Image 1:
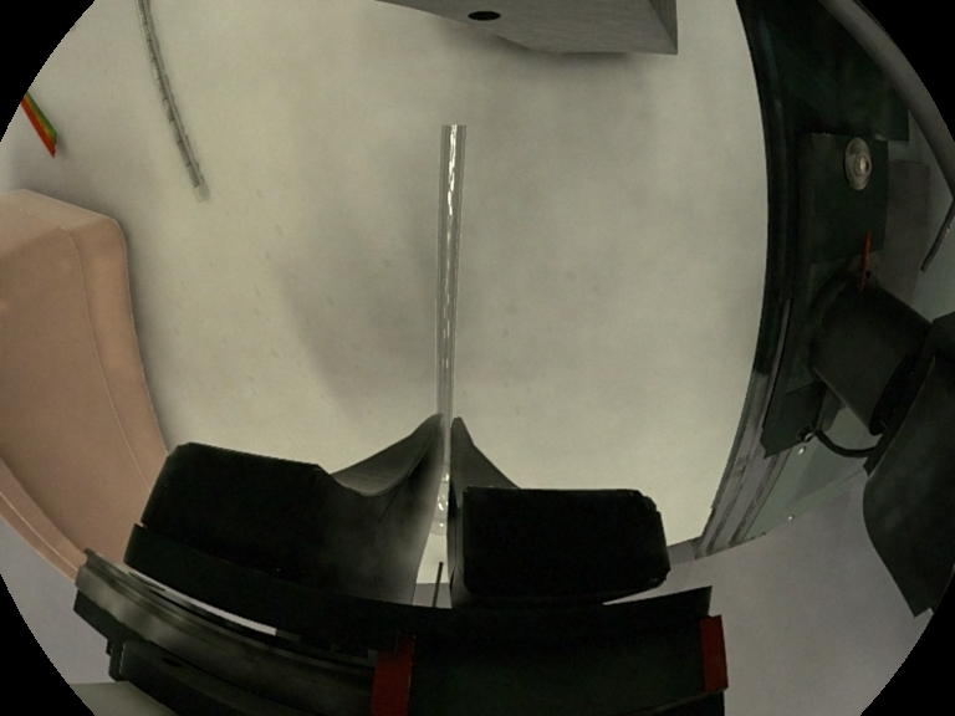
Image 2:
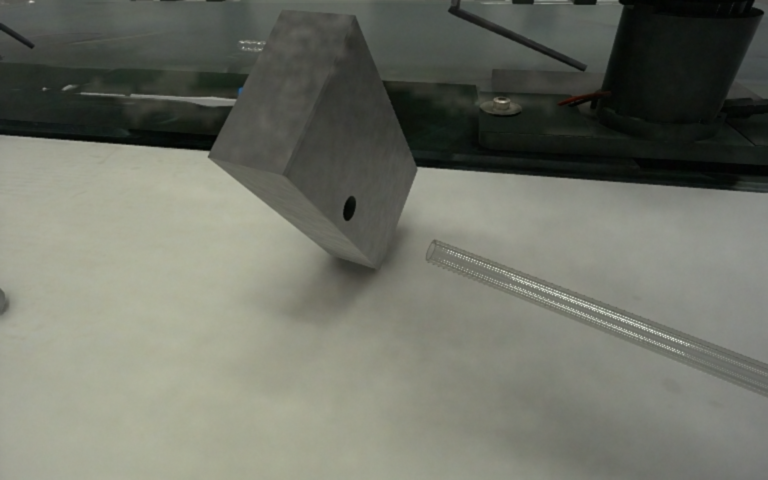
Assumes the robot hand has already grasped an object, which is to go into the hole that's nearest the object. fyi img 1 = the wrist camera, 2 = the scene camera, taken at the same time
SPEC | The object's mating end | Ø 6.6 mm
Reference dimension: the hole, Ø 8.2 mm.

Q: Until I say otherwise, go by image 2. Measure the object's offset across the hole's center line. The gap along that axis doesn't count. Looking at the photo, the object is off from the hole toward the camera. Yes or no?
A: Yes

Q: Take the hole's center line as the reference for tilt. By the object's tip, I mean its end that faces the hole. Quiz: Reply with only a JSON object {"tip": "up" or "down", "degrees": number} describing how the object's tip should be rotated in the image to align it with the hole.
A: {"tip": "down", "degrees": 5.5}

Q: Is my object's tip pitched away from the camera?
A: Yes.

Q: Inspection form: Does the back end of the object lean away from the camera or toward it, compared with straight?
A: The back end leans 2.1° toward the camera.

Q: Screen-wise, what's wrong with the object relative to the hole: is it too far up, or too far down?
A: It's too far down on the screen.

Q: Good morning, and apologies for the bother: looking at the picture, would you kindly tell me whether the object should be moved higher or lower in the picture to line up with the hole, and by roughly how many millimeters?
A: Higher, by 6 mm
